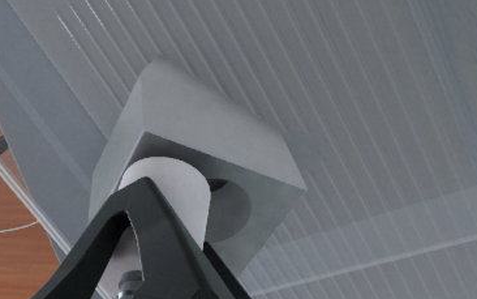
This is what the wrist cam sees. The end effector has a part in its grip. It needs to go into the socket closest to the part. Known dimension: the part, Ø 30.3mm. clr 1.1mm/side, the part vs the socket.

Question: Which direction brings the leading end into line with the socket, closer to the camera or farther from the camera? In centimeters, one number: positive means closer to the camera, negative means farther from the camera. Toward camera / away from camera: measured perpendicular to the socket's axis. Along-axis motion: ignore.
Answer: -1.9
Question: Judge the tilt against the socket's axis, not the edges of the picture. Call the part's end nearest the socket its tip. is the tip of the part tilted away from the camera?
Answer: no
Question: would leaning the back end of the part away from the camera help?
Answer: no
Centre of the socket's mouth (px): (209, 213)
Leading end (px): (166, 187)
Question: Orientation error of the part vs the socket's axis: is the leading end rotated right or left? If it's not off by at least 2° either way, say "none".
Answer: Right
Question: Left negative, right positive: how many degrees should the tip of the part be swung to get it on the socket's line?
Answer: -15°
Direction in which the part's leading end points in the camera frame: [0.12, -0.69, 0.72]
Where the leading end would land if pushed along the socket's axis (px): (166, 178)
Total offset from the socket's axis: 2.4 cm
